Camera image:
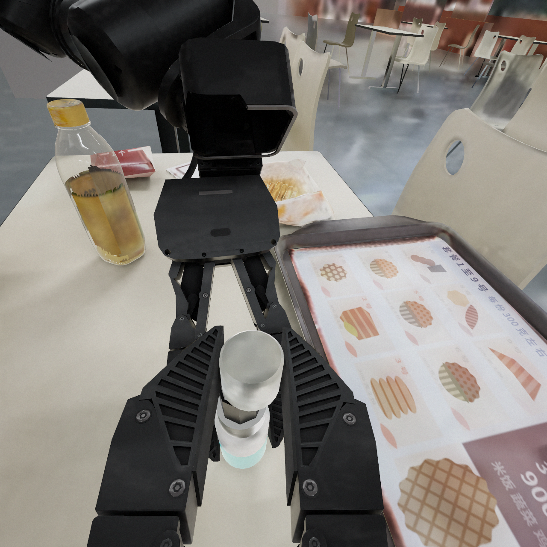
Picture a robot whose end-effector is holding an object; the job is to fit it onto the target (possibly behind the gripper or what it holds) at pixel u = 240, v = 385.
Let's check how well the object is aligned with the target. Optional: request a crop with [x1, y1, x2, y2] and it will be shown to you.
[180, 330, 290, 440]
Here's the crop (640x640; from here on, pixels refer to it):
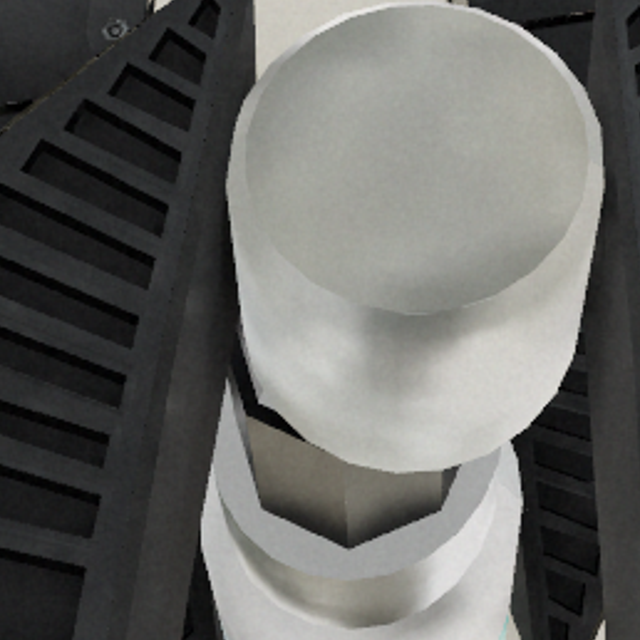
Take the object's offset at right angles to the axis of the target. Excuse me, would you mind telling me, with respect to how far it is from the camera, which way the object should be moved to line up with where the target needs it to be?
Farther from the camera
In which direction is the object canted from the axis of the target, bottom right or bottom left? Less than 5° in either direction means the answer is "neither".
neither
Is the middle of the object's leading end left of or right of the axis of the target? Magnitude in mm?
Right, 5.6 mm
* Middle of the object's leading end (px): [413, 298]
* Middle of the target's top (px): [352, 320]
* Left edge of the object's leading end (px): [242, 309]
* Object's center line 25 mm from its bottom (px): [418, 151]
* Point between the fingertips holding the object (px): [421, 97]
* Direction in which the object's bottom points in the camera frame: [-0.07, 0.73, 0.68]
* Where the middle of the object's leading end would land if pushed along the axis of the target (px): [413, 336]
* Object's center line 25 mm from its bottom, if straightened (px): [413, 156]
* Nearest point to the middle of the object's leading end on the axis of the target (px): [350, 281]
